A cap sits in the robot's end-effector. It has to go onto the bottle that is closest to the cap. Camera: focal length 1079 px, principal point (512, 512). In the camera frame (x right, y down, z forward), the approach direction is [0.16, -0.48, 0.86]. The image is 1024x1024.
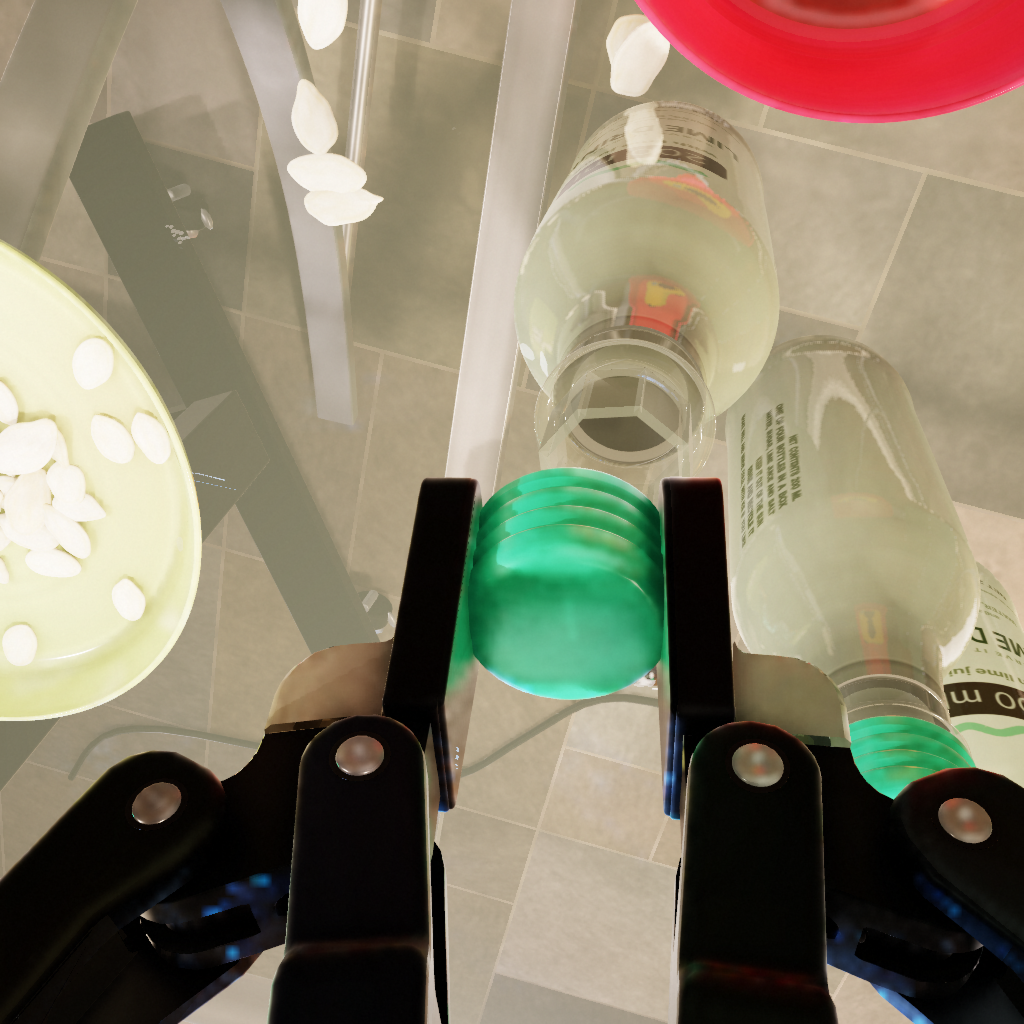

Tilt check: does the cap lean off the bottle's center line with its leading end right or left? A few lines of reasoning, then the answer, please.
Leading end at (570, 543)
10 mm back along its center line: (567, 594)
If it were straight, that would be at (560, 583)
The difference has a component of 8.6 px right
At about 8.06 px/mm, that's 8.6 / 8.06 = 1.1 mm
Its rear end leans asin(1.1 / 10) = 6° that way, so its leading end points left
Answer: Left
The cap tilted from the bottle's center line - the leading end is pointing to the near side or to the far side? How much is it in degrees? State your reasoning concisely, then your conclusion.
If it were straight, the cap would be seen about 31° from end-on
It's seen about 39° from end-on
Its rear end leans 39 - 31 = 8° to the far side, so its leading end points to the near side
Answer: 8° to the near side
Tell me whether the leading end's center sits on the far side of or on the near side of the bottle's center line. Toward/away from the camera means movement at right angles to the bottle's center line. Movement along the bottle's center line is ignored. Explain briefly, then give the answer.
Leading end at (570, 543), bottle at (614, 475)
Gap along the axis ≈ 2.7 mm
Pushed straight on, it lands at (572, 533)
Its miss has a component of 64.9 px to the far side
Scale that way ≈ 6.65 px/mm
Offset = 64.9 / 6.65 = 9.8 mm
Answer: Far side
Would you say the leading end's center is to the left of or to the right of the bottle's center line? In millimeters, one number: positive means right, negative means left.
-4.0
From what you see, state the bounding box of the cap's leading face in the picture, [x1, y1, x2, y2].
[472, 463, 668, 615]
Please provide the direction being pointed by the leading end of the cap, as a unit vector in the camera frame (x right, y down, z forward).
[0.07, -0.61, 0.79]
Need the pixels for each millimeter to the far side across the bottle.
6.9
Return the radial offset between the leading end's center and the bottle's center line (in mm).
10.5
